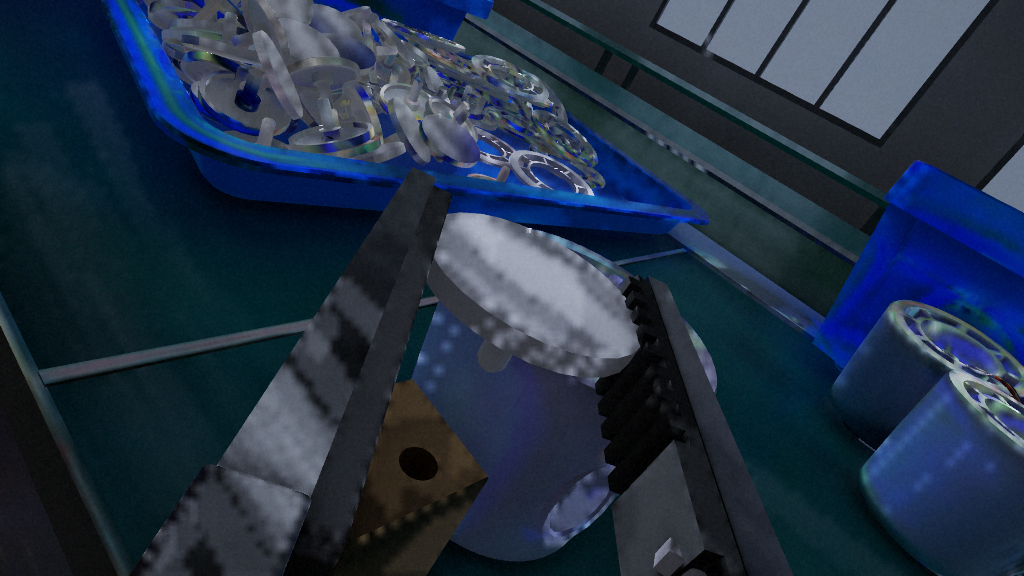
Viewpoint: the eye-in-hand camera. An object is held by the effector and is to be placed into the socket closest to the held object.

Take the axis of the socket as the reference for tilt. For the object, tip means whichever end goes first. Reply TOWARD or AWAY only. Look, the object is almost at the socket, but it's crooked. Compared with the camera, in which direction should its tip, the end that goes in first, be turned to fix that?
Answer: AWAY
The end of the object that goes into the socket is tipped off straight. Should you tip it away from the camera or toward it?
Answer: away
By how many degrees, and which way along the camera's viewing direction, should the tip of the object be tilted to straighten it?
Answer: 2° away from the camera
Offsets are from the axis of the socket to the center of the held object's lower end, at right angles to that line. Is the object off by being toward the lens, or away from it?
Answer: Away from the lens, 3.0 mm.
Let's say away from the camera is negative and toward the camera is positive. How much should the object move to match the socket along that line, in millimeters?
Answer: +3.0 mm
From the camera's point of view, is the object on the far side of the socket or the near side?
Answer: The far side
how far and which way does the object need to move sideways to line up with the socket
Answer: 2.1 mm left
